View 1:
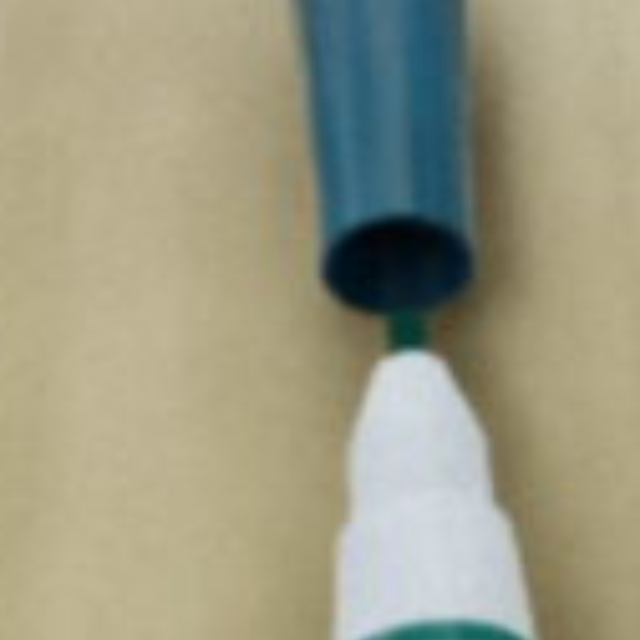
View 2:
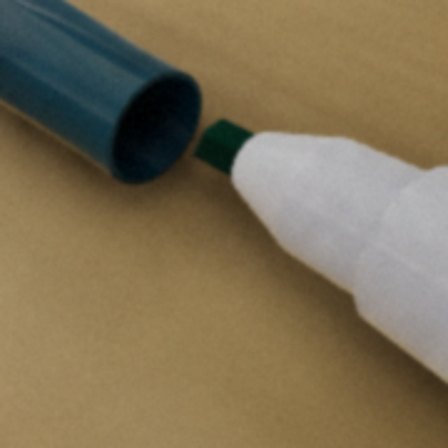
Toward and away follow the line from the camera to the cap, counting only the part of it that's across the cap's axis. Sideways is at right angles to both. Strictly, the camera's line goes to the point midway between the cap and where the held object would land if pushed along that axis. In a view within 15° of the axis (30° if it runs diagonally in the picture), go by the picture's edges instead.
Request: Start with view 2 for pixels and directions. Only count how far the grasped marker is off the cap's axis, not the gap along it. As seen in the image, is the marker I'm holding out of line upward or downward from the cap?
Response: upward
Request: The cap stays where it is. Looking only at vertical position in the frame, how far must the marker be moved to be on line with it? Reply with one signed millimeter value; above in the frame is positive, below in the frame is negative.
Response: -1.6 mm
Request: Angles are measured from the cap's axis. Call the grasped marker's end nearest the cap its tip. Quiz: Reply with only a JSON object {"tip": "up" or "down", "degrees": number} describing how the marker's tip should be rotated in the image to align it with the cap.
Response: {"tip": "up", "degrees": 2}
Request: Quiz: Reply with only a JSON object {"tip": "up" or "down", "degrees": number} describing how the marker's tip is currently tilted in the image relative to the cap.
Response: {"tip": "down", "degrees": 2}
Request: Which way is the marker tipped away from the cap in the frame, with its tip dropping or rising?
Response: dropping
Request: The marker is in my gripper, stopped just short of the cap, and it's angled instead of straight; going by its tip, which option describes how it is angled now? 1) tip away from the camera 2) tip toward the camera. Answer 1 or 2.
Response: 1
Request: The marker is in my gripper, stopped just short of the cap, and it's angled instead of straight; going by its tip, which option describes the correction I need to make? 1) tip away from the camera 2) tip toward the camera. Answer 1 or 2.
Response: 2
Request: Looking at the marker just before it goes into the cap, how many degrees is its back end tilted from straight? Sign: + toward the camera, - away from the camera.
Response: +2°
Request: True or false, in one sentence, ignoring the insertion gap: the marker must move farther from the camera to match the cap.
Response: True, it must move farther from the camera.
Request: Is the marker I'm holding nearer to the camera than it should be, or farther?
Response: It's nearer than it should be.
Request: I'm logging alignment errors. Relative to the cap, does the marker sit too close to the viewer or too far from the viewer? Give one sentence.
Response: It sits too close to the viewer.
